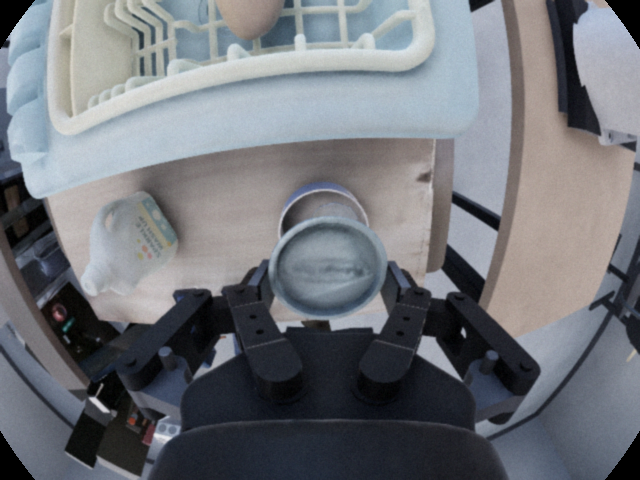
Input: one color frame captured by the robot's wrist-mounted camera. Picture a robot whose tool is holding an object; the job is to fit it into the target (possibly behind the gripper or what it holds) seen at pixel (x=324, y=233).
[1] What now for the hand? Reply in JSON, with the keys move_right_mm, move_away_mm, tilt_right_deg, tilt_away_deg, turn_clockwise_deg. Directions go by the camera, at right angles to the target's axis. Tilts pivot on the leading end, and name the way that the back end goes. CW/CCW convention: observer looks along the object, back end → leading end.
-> {"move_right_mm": 1.6, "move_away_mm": -5.5, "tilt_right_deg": -1, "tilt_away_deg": 1, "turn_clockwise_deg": 0}
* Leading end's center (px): (327, 266)
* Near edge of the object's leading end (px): (318, 220)
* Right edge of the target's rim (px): (367, 225)
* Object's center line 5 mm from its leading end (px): (328, 271)
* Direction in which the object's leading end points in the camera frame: [-0.08, -0.40, 0.91]
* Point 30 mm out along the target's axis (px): (328, 254)
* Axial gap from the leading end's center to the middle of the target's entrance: 34.3 mm
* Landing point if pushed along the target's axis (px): (323, 241)
